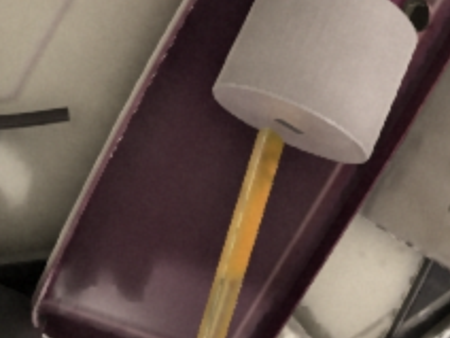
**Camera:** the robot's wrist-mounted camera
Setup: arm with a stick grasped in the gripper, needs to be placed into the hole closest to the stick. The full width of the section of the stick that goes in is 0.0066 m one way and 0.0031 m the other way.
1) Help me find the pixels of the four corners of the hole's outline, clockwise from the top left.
[272, 118], [281, 118], [306, 134], [297, 133]
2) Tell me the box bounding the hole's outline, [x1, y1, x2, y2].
[272, 118, 306, 134]
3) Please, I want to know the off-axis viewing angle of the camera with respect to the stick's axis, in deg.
71°
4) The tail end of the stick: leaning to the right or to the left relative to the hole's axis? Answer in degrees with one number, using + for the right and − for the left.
+7
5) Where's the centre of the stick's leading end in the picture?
[272, 132]
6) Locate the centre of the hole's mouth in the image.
[289, 126]
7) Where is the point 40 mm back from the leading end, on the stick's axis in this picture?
[221, 298]
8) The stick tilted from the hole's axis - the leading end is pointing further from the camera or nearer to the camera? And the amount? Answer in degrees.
Further, 7°
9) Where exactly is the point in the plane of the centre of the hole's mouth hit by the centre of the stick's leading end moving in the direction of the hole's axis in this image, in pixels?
[275, 126]
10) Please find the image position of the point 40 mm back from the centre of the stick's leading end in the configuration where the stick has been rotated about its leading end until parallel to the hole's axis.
[201, 290]
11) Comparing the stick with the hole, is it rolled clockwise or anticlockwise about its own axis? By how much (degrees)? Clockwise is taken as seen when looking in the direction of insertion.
Hard to tell from this view: somewhere between 32° clockwise and 2° anticlockwise. A closer look or another angle would help.
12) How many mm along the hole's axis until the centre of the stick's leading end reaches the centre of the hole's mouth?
2 mm
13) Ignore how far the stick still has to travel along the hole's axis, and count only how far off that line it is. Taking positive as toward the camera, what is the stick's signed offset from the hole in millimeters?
-6 mm
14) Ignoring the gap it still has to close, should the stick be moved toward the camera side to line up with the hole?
Yes
